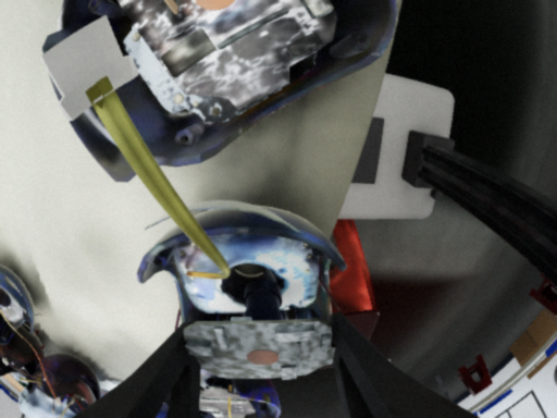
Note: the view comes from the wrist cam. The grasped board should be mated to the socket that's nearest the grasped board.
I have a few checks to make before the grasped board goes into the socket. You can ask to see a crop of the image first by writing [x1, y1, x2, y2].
[210, 230, 350, 370]
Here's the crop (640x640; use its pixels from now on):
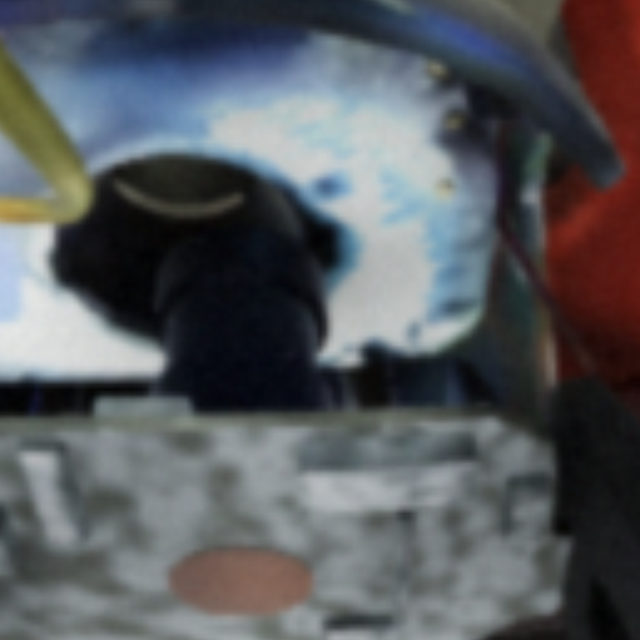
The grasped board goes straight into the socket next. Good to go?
Not yet. Shift the grasped board 6 mm to the left and 4 mm nearer to the camera. Then guide it straight in.
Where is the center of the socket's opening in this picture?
x=179, y=252
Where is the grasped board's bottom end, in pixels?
x=241, y=283
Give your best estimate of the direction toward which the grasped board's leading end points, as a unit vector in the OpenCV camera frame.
[-0.04, -0.43, 0.90]
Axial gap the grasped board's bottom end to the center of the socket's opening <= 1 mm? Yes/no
Yes
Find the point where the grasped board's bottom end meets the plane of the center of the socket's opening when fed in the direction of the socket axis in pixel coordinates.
x=241, y=281
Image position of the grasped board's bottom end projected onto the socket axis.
x=179, y=253
